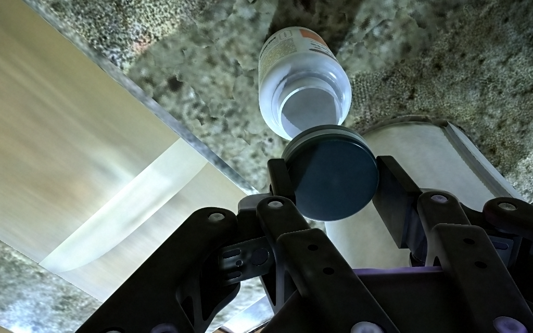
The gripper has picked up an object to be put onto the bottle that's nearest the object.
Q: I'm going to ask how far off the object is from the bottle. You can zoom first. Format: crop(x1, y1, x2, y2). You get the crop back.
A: crop(240, 20, 440, 220)
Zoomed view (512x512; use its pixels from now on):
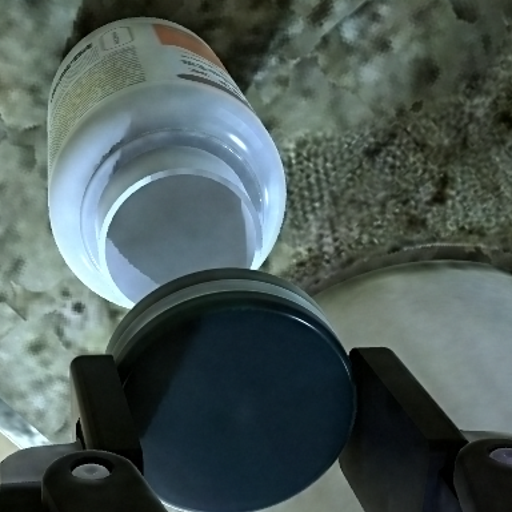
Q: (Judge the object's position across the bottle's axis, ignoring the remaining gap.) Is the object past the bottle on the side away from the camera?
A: Yes
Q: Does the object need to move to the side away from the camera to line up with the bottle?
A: No
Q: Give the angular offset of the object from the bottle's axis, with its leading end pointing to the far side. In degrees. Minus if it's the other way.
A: 0
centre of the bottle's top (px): (180, 247)
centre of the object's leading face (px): (219, 376)
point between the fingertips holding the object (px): (222, 403)
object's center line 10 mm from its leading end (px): (228, 406)
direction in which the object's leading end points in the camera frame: [-0.02, -0.48, 0.88]
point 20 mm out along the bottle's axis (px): (193, 290)
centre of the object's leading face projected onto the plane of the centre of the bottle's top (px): (194, 292)
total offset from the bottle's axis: 0.0100 m
